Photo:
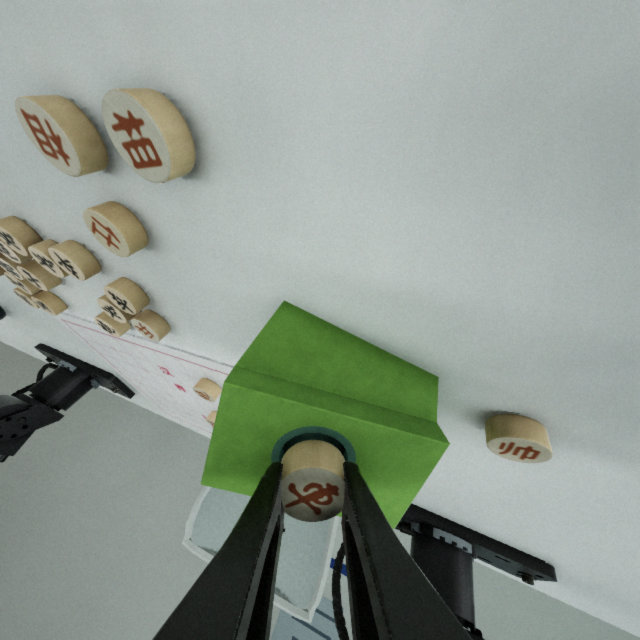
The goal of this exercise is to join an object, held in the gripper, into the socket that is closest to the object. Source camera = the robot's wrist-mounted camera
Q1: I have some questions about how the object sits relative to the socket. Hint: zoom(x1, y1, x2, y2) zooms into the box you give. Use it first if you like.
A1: zoom(240, 400, 380, 540)
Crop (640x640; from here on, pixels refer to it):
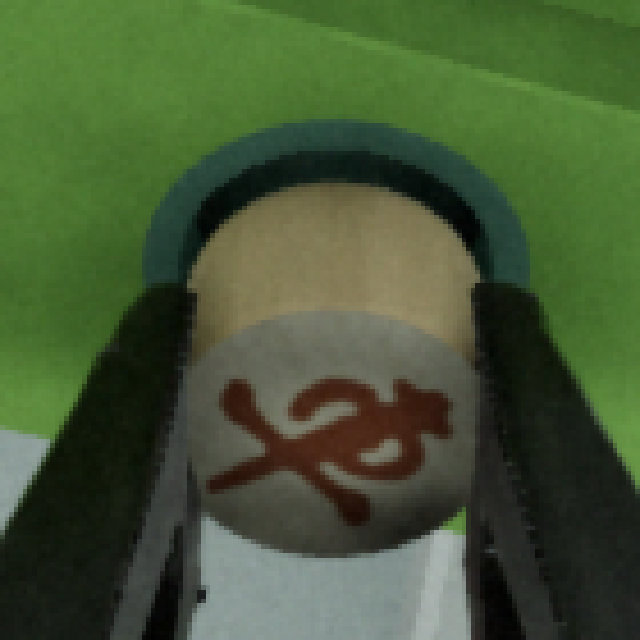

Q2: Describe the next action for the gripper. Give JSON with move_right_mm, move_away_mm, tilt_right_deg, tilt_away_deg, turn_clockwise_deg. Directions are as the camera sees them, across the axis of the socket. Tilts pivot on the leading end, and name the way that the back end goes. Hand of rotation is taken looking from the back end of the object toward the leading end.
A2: {"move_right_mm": 0.0, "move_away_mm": 1.0, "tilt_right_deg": -1, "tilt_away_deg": 2, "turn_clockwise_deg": 0}

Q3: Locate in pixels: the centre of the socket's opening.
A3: x=336, y=274

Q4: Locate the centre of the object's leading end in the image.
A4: x=335, y=295

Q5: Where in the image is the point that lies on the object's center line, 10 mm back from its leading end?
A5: x=332, y=409

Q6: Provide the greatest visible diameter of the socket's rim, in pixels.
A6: 314

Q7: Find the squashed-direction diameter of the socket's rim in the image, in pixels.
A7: 236

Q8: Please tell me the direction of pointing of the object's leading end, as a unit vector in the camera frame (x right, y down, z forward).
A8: [-0.01, -0.29, 0.96]

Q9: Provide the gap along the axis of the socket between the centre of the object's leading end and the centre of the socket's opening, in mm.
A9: 3

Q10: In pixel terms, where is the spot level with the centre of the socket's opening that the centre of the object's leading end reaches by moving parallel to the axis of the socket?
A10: x=336, y=265

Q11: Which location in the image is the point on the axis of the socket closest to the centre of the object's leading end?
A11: x=335, y=303

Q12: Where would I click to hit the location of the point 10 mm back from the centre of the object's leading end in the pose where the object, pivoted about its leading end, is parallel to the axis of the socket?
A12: x=330, y=413
